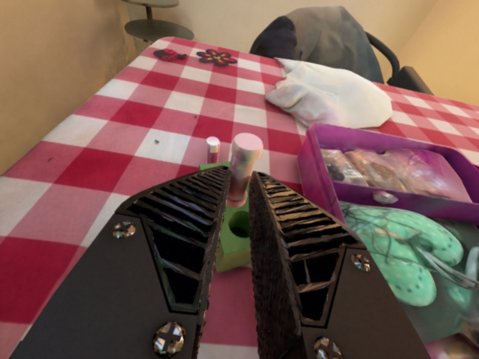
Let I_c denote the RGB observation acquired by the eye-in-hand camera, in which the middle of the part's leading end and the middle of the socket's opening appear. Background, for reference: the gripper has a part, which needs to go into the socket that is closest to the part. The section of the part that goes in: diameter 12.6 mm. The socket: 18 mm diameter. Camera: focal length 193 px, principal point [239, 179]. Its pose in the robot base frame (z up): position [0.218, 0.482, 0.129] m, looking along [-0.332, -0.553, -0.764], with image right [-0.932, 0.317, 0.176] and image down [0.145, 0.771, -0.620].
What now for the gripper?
Tilt the part's top 3° toward the camera, pivoting on its lower end. Shift the part 10 mm right. Then slide it straight in.

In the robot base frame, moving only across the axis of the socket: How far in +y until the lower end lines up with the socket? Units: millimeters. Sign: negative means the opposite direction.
7

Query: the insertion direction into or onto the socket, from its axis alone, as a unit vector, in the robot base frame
[0.00, 0.00, -1.00]

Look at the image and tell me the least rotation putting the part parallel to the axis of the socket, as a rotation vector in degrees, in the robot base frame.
[-3, 1, 0]

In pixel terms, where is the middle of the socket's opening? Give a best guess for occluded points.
[243, 223]

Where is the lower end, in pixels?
[234, 199]

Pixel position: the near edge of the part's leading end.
[230, 208]

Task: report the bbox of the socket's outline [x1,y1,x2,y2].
[228, 210, 257, 237]

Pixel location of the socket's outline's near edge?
[238, 237]

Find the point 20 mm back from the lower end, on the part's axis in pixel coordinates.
[240, 174]

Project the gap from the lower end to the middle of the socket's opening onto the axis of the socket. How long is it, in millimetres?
19 mm

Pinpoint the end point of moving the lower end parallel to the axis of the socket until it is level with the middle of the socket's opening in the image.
[229, 216]

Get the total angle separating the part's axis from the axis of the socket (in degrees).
3°

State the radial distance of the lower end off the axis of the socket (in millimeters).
10 mm
